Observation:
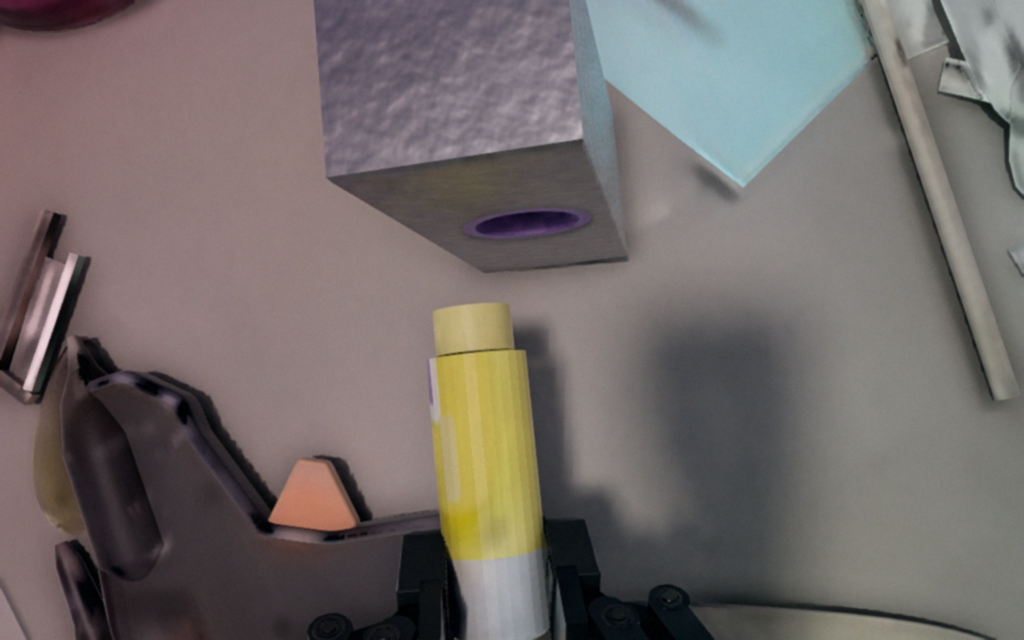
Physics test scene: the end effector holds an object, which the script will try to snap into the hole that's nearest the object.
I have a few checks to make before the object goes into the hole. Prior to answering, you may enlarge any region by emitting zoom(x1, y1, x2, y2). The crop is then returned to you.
zoom(250, 120, 770, 640)
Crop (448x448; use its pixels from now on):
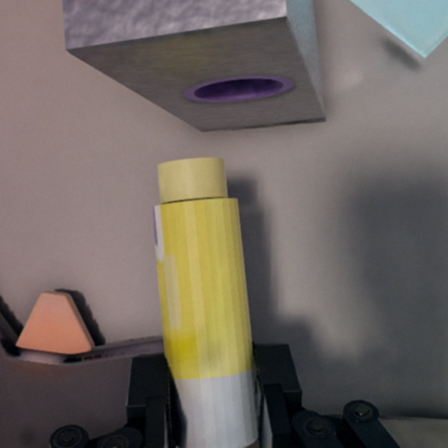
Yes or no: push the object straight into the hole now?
No. Shift the object 13.1 mm right and 3.0 mm toward the camera. Then slide it straight in.
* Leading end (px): (190, 162)
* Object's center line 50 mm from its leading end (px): (210, 372)
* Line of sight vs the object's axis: 83.0°
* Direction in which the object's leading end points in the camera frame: [-0.10, -0.99, 0.10]
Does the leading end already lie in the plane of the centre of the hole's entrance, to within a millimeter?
No
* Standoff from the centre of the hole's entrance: 16.2 mm
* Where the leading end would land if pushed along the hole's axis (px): (185, 97)
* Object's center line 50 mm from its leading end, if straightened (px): (208, 372)
